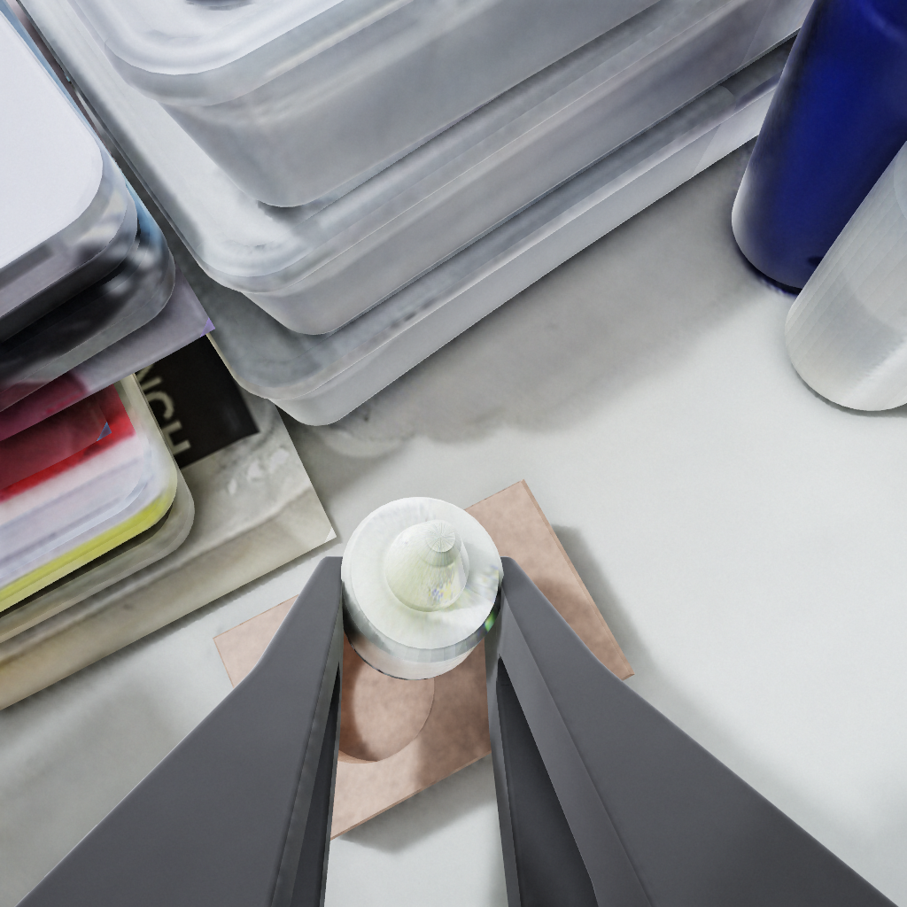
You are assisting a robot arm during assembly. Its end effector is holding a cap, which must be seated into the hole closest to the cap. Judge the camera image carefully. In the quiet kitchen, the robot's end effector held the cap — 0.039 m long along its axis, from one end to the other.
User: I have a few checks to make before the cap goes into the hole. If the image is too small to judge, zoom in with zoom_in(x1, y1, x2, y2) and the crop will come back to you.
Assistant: zoom_in(220, 367, 760, 907)
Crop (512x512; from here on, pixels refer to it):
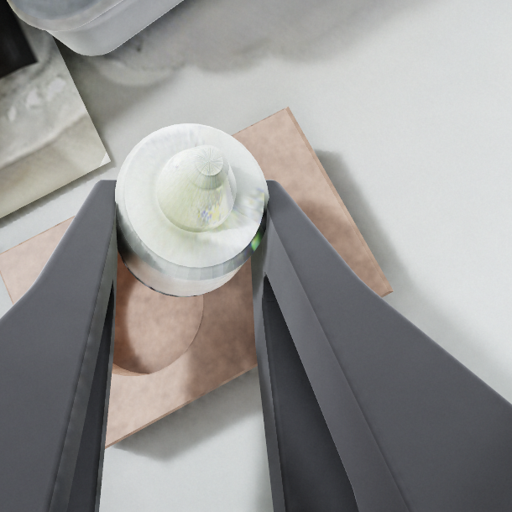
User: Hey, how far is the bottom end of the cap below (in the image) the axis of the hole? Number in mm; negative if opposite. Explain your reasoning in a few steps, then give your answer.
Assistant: Leading end at (181, 228), hole at (131, 300)
Gap along the axis ≈ 27.4 mm
Pushed straight in, it lands at (194, 248)
Its miss has a component of 51.0 px up in the image
Scale that way ≈ 5.25 px/mm
Offset = 51.0 / 5.25 = 9.7 mm
Answer: -9.7
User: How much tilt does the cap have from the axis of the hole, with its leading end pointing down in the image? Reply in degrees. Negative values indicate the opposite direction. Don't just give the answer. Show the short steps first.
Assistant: Leading end at (181, 228)
30 mm back along its center line: (196, 177)
If it were straight, that would be at (160, 193)
The difference has a component of 16.0 px up in the image
At about 7.56 px/mm, that's 16.0 / 7.56 = 2.1 mm
Its back end leans asin(2.1 / 30) = 4° that way, so its leading end points down in the image
Answer: 4
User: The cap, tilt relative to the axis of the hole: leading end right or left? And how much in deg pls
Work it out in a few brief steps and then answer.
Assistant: Leading end at (181, 228)
30 mm back along its center line: (196, 177)
If it were straight, that would be at (160, 193)
The difference has a component of 36.0 px right
At about 7.62 px/mm, that's 36.0 / 7.62 = 4.7 mm
Its back end leans asin(4.7 / 30) = 9° that way, so its leading end points left
Answer: Left, 9°
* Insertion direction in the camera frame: [0.05, 0.32, 0.95]
